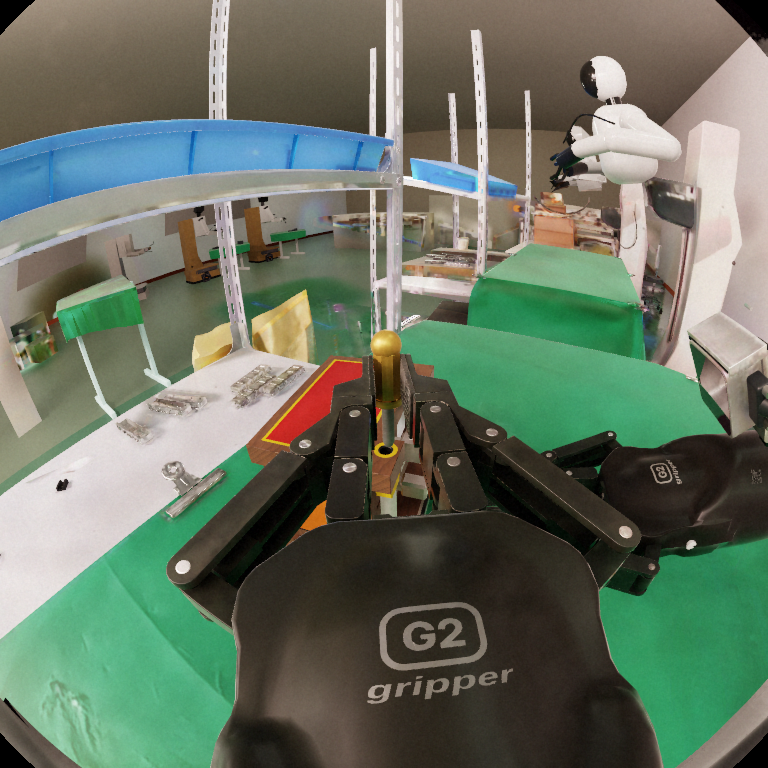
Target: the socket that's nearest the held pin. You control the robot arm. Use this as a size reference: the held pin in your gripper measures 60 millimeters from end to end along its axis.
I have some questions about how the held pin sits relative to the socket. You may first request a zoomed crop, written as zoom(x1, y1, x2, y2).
zoom(350, 390, 450, 490)
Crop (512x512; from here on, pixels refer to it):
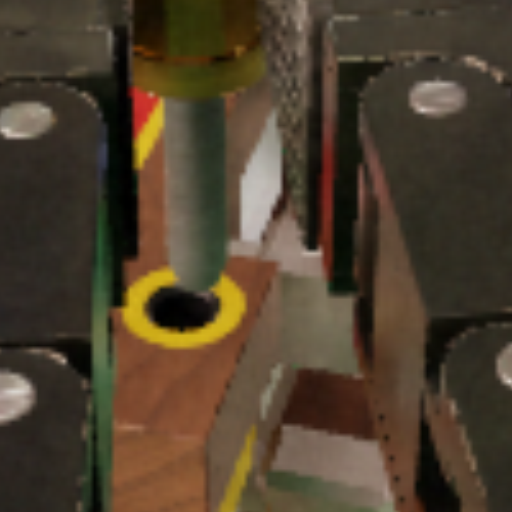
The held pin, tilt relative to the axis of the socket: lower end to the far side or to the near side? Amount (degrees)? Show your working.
If it were straight, the held pin would be seen about 50° from end-on
It's seen about 57° from end-on
Its upper end leans 57 - 50 = 7° to the far side, so its lower end points to the near side
Answer: near side, 7°
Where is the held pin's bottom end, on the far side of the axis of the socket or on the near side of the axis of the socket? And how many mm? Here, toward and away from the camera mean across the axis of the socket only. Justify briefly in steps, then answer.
Lower end at (198, 283), socket at (182, 306)
Gap along the axis ≈ 8.6 mm
Pushed straight in, it lands at (201, 347)
Its miss has a component of 41.7 px to the near side
Scale that way ≈ 6.27 px/mm
Offset = 41.7 / 6.27 = 6.7 mm
Answer: near side, 6.7 mm
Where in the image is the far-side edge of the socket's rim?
(181, 284)
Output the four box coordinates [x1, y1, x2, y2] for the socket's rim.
[148, 284, 217, 328]
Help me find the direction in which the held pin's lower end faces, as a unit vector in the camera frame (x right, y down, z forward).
[0.03, 0.92, 0.39]
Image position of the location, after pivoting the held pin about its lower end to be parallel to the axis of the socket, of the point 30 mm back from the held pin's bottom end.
(188, 27)
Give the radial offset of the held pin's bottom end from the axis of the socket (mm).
6.9 mm
